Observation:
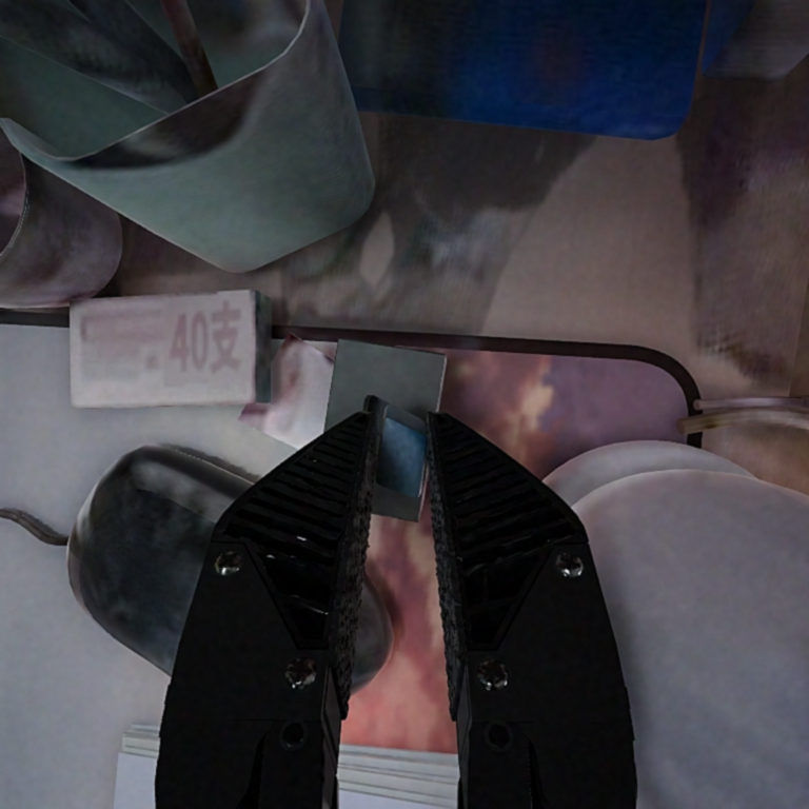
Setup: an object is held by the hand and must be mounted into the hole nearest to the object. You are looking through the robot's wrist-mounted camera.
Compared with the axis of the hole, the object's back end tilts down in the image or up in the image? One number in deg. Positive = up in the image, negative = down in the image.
-13

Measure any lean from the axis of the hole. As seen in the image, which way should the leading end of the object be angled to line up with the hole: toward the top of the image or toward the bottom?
bottom

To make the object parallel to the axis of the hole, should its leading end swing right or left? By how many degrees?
5° right

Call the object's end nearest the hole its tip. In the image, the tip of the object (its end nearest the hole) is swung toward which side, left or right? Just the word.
left

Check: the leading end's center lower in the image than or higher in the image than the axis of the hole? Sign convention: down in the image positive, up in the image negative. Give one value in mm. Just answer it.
0

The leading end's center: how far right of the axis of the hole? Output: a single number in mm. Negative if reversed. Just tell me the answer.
7

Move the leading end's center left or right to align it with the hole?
Left

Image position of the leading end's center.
(402, 440)

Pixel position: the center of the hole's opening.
(385, 437)

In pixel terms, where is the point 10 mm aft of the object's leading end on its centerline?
(402, 452)

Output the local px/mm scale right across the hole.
3.2

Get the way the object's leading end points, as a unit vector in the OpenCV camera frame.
[0.01, -0.23, 0.97]

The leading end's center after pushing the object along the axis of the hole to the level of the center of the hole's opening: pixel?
(407, 437)
